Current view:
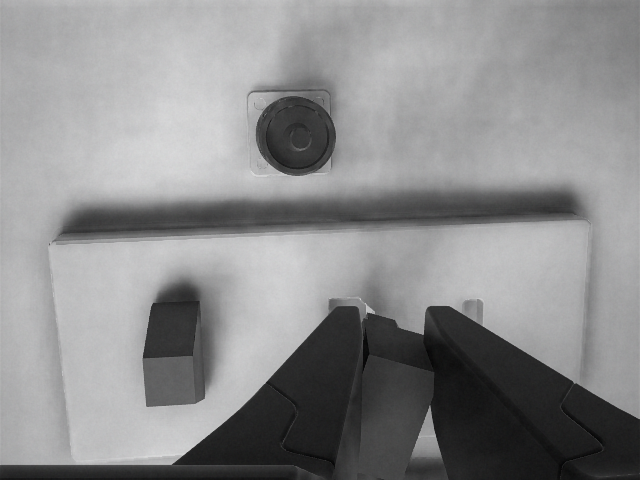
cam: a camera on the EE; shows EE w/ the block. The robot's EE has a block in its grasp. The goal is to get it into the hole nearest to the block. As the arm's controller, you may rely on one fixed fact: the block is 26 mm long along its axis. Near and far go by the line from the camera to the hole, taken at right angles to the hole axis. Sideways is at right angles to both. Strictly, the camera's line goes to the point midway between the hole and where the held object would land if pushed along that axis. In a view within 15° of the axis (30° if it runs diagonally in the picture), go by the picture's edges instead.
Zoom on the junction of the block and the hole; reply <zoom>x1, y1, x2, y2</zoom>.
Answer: <zoom>280, 260, 500, 480</zoom>
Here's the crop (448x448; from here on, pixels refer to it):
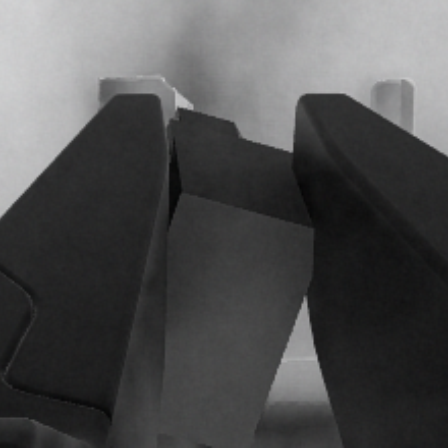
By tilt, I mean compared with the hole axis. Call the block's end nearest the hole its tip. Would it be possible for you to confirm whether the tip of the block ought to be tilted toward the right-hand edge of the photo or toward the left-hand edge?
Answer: It ought to be tilted toward the left-hand edge.
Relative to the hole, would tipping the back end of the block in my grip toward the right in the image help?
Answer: Yes
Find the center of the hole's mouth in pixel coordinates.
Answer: (143, 158)
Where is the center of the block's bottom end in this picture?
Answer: (190, 191)
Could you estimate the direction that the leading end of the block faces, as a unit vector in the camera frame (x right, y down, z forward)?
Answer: [0.01, -0.24, 0.97]
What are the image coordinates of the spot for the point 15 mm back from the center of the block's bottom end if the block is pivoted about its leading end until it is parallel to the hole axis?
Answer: (221, 255)
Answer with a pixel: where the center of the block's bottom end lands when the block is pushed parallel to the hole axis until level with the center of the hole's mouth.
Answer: (173, 155)
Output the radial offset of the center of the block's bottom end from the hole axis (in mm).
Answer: 3
